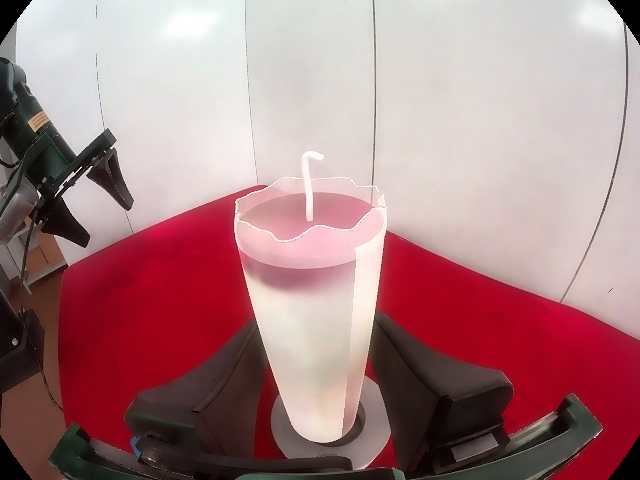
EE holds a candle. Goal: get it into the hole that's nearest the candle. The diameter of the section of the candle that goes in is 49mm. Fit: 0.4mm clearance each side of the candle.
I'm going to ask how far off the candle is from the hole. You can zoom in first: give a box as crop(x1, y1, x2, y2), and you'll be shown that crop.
crop(180, 150, 510, 480)
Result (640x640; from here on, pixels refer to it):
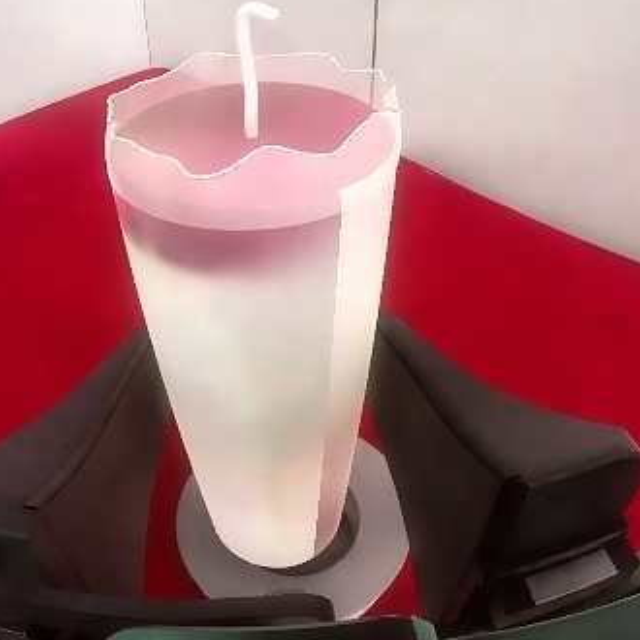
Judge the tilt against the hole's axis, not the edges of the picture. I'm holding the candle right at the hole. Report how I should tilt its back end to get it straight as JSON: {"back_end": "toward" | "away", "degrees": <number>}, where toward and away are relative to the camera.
{"back_end": "toward", "degrees": 1.6}
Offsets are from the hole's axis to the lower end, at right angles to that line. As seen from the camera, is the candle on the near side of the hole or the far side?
far
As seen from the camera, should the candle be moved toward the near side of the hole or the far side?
near
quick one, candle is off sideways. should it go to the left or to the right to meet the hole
to the right
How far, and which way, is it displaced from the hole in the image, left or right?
6.9 mm left
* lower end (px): (276, 511)
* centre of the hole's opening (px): (294, 517)
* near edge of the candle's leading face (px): (276, 568)
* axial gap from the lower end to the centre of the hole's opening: 0.8 mm
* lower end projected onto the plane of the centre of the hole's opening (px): (276, 511)
